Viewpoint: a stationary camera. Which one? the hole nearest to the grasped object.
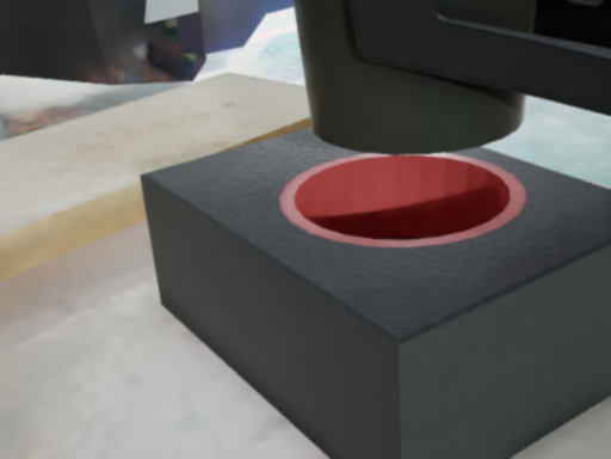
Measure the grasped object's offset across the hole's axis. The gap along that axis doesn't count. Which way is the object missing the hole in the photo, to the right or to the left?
It's missing it to the right.
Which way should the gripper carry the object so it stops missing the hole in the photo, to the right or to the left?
It should carry it to the left.
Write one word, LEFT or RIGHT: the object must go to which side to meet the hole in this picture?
LEFT
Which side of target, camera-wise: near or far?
Near.
